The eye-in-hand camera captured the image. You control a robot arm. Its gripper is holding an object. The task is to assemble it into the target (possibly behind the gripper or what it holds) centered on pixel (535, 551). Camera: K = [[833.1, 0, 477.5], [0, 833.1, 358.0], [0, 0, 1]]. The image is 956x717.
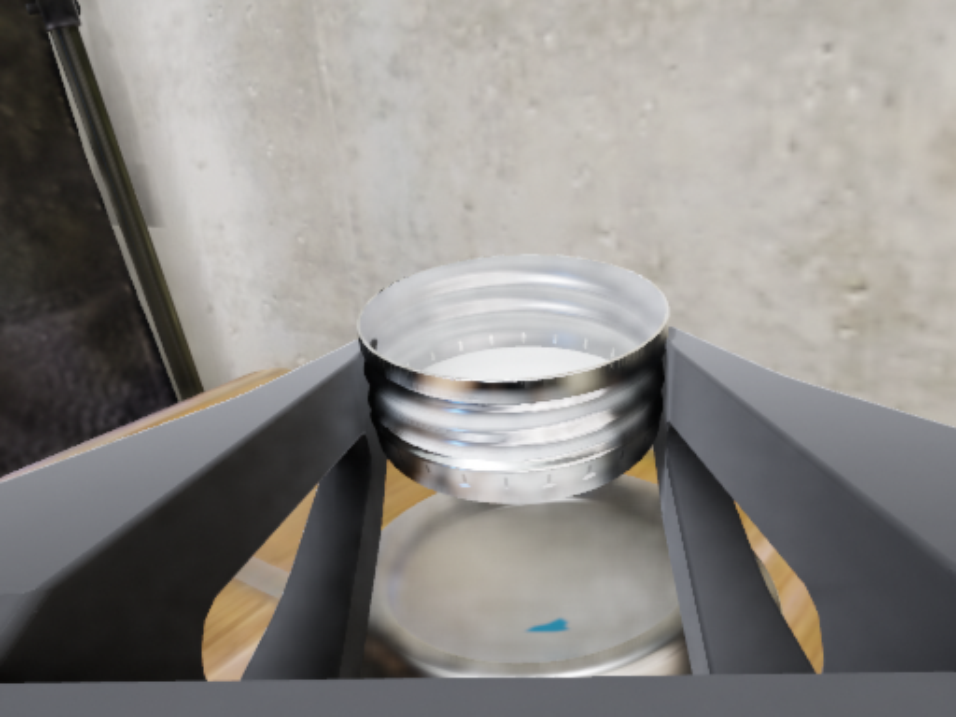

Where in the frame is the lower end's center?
[517, 423]

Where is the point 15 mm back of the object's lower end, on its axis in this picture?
[511, 321]

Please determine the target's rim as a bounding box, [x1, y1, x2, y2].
[379, 475, 696, 658]

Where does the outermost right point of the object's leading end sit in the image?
[656, 414]

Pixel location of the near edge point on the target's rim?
[548, 658]

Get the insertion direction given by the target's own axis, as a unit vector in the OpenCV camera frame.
[0.13, 0.93, 0.34]

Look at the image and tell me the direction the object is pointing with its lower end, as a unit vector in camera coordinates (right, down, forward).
[0.07, 0.89, 0.45]

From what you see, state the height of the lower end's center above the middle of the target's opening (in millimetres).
20 mm

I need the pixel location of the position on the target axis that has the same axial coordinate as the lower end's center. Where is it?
[520, 424]

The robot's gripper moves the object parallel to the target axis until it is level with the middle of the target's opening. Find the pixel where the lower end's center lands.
[532, 549]

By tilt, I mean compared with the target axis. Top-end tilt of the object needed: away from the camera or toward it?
The top end needs tilting 7° away from the camera.
